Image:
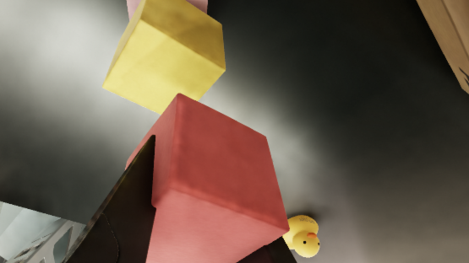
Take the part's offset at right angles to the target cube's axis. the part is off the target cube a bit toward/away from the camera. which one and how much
away, 10.7 mm
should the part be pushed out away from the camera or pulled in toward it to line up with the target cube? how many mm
pulled in toward the camera, 10.7 mm
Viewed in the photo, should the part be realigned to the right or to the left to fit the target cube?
Left
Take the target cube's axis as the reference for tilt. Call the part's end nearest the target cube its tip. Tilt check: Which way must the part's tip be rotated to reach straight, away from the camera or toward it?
The tip must be rotated 5° toward the camera.
